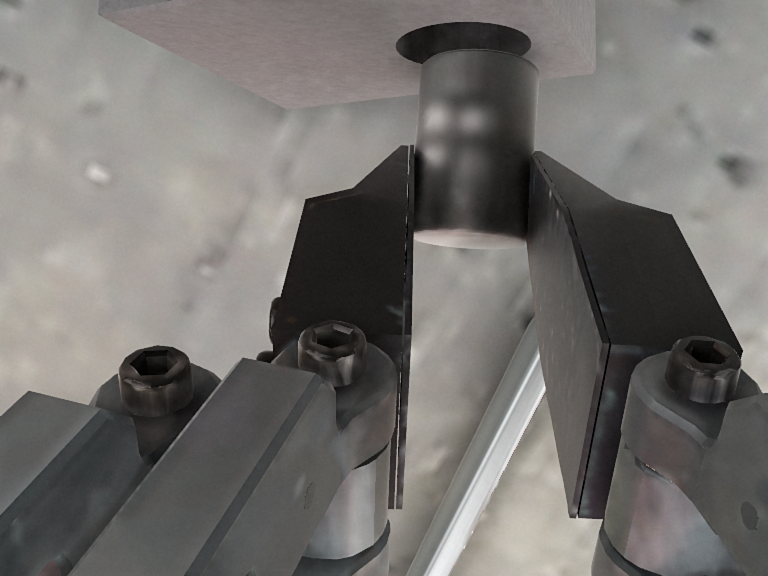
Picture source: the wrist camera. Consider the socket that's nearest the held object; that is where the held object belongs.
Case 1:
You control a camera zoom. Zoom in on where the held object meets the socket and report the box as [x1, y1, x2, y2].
[320, 0, 680, 360]
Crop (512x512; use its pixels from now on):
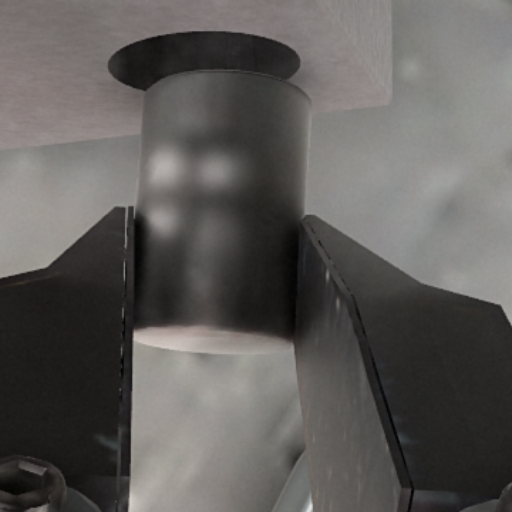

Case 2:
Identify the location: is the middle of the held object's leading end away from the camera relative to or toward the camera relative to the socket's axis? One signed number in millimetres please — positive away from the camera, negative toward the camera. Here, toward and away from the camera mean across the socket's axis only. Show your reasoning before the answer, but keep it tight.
Leading end at (227,96), socket at (203,66)
Gap along the axis ≈ 1.2 mm
Pushed straight in, it lands at (227,85)
Its miss has a component of 19.0 px away from the camera
Scale that way ≈ 3.37 px/mm
Offset = 19.0 / 3.37 = 5.6 mm
=> 5.6

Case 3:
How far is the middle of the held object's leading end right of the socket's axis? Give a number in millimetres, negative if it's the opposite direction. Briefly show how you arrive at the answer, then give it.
Leading end at (227,96), socket at (203,66)
Gap along the axis ≈ 1.2 mm
Pushed straight in, it lands at (227,85)
Its miss has a component of 24.2 px right
Scale that way ≈ 10.12 px/mm
Offset = 24.2 / 10.12 = 2.4 mm
=> 2.4

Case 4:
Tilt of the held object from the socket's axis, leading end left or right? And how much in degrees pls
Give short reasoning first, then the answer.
Leading end at (227,96)
20 mm back along its center line: (214,291)
If it were straight, that would be at (226,292)
The difference has a component of 12.8 px left
At about 10.04 px/mm, that's 12.8 / 10.04 = 1.3 mm
Its back end leans asin(1.3 / 20) = 4° that way, so its leading end points right
=> right, 4°

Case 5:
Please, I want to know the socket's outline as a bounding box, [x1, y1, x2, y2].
[107, 31, 300, 97]

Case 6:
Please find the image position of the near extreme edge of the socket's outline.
(202,30)

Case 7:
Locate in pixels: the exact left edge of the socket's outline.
(107,68)

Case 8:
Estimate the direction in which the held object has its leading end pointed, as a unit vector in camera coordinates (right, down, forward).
[0.08, -0.99, 0.08]

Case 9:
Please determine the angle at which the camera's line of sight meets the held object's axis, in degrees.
71°

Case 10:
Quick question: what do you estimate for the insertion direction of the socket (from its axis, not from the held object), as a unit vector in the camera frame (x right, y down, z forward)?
[0.01, -1.00, 0.08]
